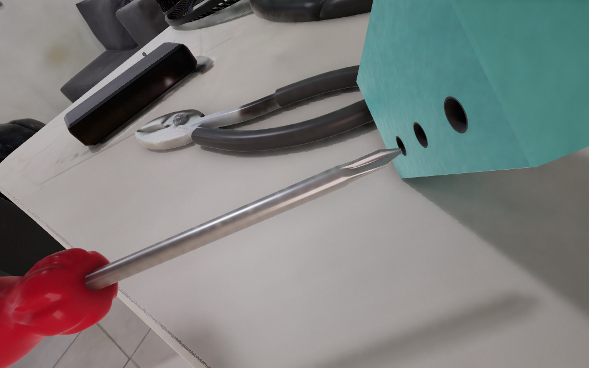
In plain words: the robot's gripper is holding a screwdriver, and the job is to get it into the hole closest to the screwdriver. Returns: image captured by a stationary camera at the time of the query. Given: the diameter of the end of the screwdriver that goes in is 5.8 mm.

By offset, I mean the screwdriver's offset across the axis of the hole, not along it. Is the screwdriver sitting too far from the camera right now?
No

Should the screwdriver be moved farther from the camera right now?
Yes

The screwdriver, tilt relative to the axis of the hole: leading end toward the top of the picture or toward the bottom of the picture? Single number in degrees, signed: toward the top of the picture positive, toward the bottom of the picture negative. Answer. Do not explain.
-1

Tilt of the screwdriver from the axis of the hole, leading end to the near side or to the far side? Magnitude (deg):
far side, 1°

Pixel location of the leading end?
[401, 150]

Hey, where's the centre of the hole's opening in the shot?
[420, 135]

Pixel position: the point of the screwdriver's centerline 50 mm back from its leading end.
[223, 225]

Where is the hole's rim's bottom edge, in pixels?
[425, 146]

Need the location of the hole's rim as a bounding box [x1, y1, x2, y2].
[414, 123, 427, 146]

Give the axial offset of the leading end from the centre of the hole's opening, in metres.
0.0080 m

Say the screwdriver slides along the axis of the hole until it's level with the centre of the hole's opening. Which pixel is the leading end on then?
[432, 137]

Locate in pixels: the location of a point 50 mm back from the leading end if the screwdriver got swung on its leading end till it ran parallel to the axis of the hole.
[225, 226]
